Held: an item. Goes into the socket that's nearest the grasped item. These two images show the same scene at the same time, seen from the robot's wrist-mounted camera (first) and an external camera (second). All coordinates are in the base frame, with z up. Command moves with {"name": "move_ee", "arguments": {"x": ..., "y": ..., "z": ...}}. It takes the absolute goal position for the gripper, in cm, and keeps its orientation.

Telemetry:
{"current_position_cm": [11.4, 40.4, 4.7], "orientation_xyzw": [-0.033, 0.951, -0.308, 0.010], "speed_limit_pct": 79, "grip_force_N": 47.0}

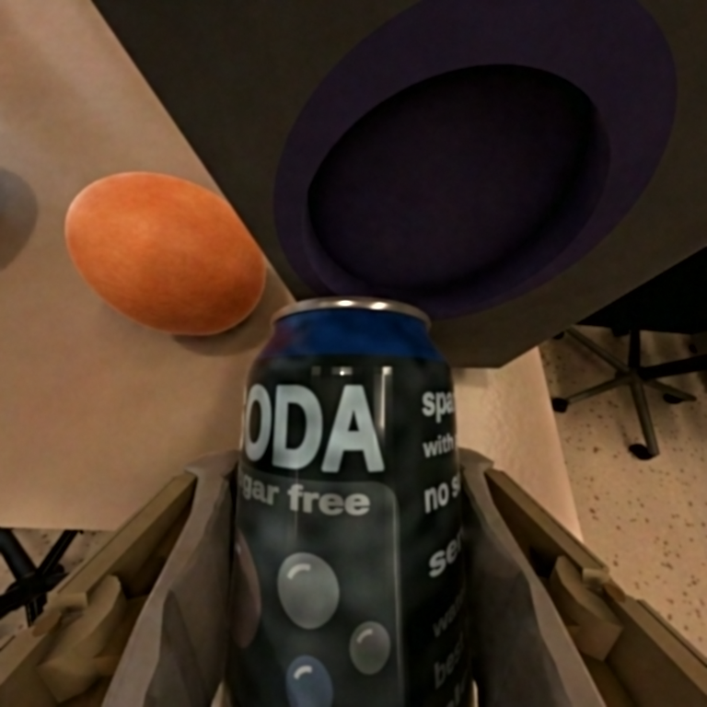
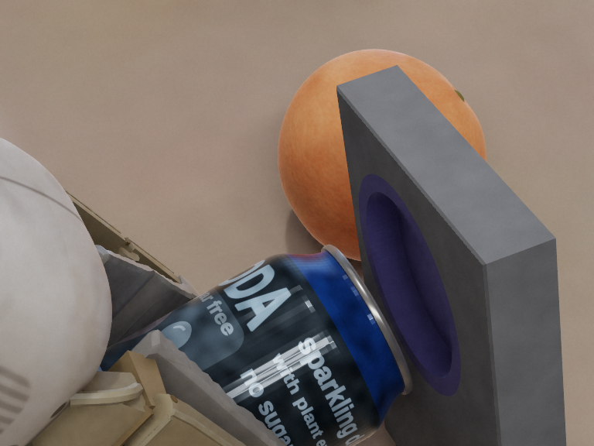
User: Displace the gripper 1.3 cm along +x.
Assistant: {"name": "move_ee", "arguments": {"x": 12.7, "y": 40.4, "z": 4.7}}
